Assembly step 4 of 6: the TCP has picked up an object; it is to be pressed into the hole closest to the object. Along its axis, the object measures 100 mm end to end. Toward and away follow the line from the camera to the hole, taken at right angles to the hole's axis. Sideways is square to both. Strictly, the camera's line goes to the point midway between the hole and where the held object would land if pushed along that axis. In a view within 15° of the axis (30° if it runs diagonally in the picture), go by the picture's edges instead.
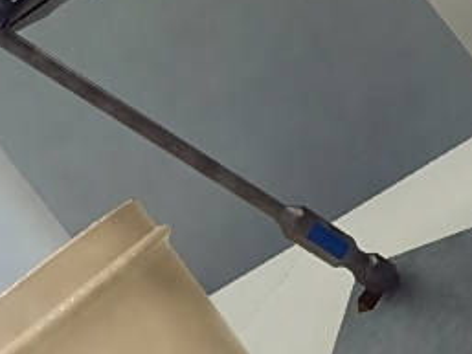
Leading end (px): (389, 281)
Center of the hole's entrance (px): (369, 297)
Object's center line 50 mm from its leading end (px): (189, 155)
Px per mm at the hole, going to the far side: 2.5
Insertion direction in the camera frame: [0.85, 0.48, 0.21]
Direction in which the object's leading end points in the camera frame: [0.85, 0.48, 0.21]
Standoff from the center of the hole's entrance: 0.5 mm
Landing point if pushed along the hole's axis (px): (391, 282)
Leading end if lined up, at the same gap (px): (368, 296)

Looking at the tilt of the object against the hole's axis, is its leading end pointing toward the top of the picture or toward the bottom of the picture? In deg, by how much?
0°

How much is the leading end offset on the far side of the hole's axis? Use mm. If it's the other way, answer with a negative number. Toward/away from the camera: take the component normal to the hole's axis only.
-3.3

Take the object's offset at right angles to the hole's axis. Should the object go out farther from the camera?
Yes
